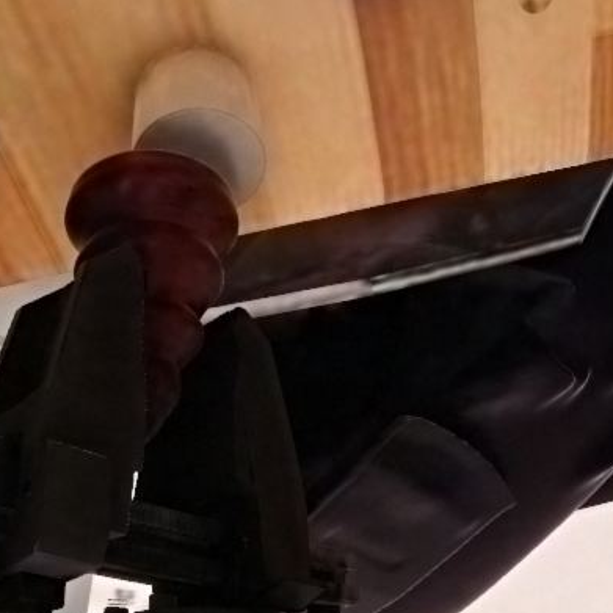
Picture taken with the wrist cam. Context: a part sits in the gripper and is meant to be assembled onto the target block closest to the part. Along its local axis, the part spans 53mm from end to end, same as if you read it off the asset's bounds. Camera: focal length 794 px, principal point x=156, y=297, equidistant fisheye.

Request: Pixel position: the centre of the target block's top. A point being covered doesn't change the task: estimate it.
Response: x=199, y=166

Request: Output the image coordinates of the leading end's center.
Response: x=153, y=193

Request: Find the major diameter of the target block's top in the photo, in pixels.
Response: 137 px

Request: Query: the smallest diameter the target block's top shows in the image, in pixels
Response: 110 px

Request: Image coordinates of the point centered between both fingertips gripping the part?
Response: x=154, y=305

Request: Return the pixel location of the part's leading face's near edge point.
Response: x=150, y=142

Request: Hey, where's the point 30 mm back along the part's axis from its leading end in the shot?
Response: x=145, y=327

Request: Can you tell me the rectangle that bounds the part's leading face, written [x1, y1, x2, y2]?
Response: [77, 143, 229, 237]

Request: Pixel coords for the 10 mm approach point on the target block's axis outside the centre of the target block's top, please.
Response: x=200, y=195

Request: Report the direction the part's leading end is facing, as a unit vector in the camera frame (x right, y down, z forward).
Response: [0.04, -0.86, 0.51]

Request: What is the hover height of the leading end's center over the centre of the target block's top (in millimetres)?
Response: 10 mm

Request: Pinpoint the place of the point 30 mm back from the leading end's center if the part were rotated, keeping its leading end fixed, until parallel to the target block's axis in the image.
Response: x=150, y=300

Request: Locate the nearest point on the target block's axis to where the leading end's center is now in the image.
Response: x=200, y=196

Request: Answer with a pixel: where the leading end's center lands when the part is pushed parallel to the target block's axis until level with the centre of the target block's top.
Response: x=154, y=163

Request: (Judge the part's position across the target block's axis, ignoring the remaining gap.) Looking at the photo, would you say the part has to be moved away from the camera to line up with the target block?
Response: Yes

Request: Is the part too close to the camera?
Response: Yes.

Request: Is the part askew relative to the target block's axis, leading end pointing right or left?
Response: right

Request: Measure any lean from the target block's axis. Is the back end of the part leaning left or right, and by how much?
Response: Left, 2.1°

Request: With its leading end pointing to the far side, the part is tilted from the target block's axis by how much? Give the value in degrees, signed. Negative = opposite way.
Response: -15.0

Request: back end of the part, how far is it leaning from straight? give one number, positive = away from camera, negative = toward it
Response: +15.0°
